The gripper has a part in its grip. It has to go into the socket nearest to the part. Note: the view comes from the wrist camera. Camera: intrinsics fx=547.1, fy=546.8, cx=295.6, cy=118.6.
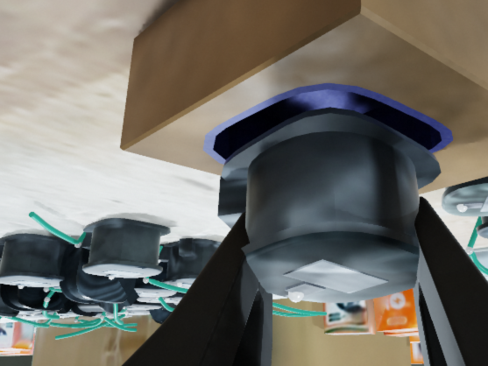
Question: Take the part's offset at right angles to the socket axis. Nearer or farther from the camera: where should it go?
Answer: nearer
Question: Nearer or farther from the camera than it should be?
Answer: farther
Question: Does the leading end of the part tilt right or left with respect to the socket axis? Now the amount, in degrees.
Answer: 0 degrees
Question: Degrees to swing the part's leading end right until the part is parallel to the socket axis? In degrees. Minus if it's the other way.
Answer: 0
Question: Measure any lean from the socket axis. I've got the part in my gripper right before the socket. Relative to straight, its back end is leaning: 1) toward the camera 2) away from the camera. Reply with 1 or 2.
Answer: 1
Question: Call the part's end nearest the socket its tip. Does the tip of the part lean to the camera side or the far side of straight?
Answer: It leans to the far side, by 9°.
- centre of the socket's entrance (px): (321,145)
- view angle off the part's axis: 62 degrees
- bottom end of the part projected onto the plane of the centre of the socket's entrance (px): (323,152)
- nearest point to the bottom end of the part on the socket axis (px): (322,164)
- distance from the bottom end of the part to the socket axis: 3.8 mm
